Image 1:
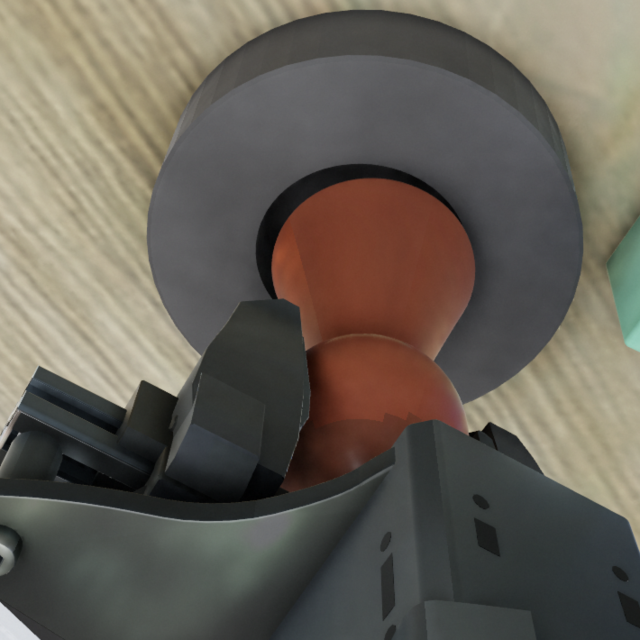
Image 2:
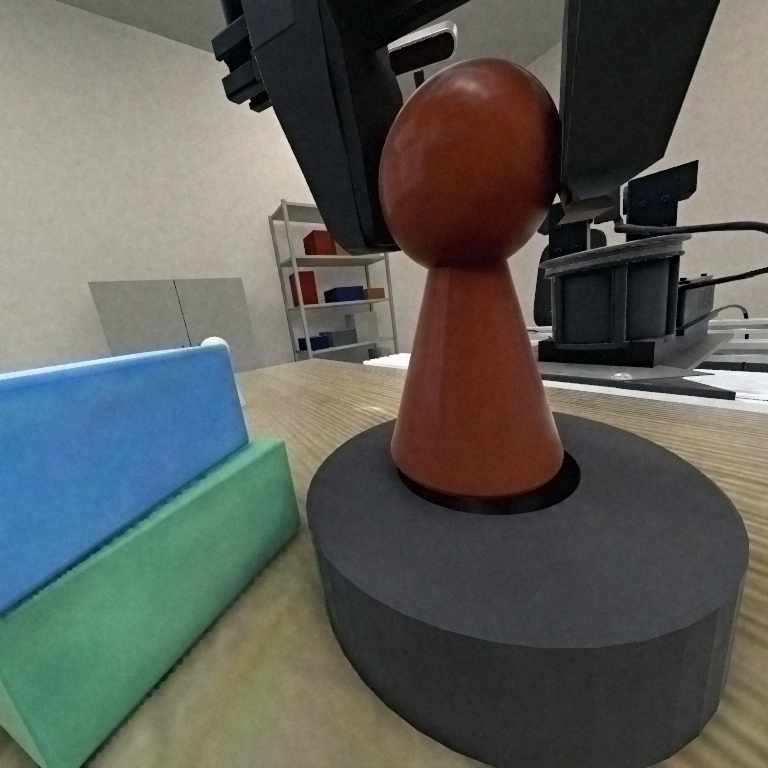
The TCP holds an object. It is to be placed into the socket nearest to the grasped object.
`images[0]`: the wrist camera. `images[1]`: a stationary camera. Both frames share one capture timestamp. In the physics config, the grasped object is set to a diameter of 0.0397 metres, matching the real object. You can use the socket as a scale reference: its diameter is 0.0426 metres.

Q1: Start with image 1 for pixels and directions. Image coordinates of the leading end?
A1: [372, 267]
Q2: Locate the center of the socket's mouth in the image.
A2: [361, 257]
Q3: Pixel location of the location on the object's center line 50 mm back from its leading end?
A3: [364, 413]
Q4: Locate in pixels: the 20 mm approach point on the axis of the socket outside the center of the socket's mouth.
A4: [357, 316]
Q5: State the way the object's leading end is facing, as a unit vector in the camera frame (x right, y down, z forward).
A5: [0.08, -0.42, 0.90]
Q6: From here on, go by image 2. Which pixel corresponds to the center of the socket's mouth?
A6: [480, 459]
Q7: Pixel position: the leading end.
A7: [470, 446]
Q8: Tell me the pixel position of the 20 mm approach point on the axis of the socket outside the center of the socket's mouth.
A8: [476, 383]
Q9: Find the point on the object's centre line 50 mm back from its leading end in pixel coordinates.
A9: [465, 223]
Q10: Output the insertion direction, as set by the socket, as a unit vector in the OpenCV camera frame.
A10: [0.12, 0.97, 0.22]
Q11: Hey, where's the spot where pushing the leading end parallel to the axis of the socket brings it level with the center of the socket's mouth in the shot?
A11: [471, 461]
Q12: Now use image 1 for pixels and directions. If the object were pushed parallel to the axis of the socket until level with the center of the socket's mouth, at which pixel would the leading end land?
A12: [373, 256]
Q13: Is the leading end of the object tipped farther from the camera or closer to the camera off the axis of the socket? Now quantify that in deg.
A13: Farther, 6°
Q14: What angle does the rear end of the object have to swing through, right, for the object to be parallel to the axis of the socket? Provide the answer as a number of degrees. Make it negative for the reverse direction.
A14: 0
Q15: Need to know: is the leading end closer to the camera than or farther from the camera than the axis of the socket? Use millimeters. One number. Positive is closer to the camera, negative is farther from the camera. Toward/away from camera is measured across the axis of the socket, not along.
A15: 0.4
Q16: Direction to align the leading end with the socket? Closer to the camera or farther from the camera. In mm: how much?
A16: Farther, 0.4 mm
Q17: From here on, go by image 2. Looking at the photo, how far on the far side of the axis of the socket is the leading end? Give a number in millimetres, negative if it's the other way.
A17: -1.1
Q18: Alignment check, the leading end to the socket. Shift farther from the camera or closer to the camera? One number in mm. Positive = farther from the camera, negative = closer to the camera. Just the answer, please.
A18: 1.1
